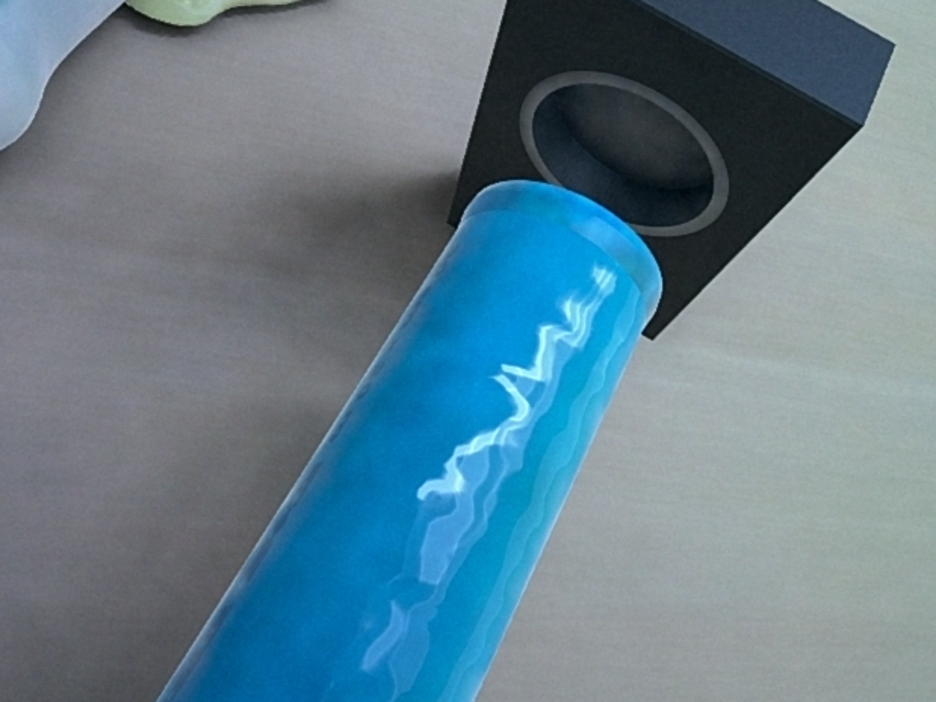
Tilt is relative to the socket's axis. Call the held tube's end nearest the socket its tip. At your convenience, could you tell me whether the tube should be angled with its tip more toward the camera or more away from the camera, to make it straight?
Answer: Toward

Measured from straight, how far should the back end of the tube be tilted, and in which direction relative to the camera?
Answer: 2°, away from the camera

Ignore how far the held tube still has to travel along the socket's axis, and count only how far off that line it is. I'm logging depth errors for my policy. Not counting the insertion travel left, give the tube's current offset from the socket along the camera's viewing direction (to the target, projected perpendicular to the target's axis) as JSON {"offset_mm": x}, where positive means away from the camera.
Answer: {"offset_mm": -7.3}

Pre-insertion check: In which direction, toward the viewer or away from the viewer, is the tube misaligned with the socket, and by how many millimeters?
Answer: Toward the viewer, 7.3 mm

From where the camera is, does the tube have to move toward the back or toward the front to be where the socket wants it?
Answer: back
